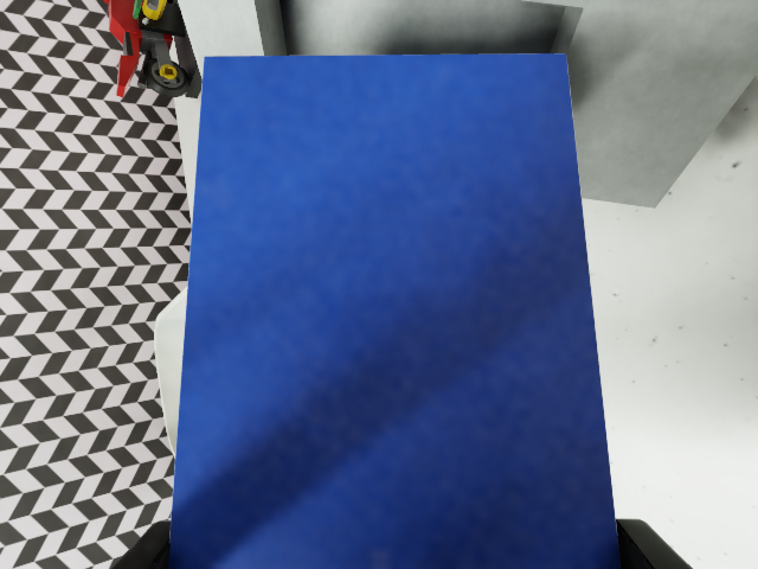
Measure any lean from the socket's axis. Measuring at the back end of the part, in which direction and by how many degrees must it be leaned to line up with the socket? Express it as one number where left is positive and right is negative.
+12°
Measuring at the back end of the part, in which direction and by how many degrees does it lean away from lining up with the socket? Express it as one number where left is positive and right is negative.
-12°
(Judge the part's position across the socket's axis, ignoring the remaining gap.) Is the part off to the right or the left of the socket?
It's off to the left.
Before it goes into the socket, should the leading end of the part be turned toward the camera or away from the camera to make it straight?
away
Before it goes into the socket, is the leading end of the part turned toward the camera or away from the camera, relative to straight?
toward
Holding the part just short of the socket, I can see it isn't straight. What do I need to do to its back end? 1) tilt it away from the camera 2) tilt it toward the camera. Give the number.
2
